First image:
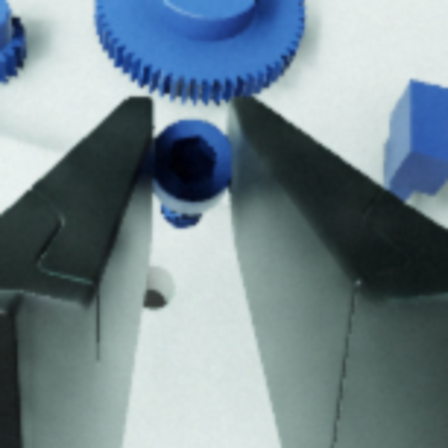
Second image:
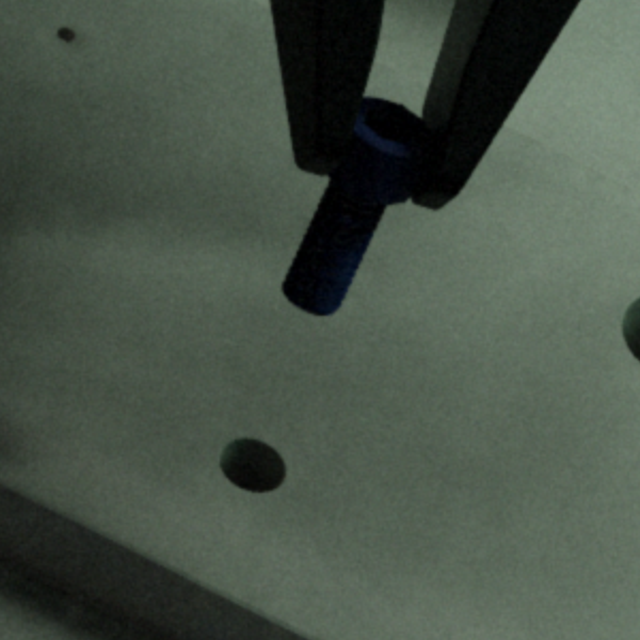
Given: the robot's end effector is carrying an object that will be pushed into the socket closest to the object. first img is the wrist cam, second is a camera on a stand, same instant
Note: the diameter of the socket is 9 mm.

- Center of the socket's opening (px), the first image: x=153, y=286
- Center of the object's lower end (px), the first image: x=182, y=205
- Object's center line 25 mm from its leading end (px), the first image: x=191, y=164
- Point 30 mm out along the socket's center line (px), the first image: x=167, y=225
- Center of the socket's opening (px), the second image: x=252, y=464
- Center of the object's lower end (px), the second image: x=310, y=298
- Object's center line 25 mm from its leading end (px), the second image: x=380, y=143
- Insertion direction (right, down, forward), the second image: [-0.27, 0.63, 0.72]
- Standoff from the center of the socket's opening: 35 mm
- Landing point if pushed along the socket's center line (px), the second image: x=235, y=469
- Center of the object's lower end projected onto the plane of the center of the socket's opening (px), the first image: x=164, y=279
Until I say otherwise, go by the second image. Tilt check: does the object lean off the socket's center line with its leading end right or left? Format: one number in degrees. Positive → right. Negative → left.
-1
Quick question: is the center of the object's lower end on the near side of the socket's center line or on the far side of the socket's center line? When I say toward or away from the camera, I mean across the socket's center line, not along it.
Near side
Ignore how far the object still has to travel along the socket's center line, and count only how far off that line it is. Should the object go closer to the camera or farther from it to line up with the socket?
Farther
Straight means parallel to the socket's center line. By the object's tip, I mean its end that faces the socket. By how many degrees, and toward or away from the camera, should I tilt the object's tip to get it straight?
13 degrees, away from the camera.
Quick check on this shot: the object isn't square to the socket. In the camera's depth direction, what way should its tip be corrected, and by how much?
Away from the camera, 13°
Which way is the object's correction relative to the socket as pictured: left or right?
Right
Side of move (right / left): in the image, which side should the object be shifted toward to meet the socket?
Right
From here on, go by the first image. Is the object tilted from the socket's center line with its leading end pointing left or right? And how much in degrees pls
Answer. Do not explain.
Right, 1°
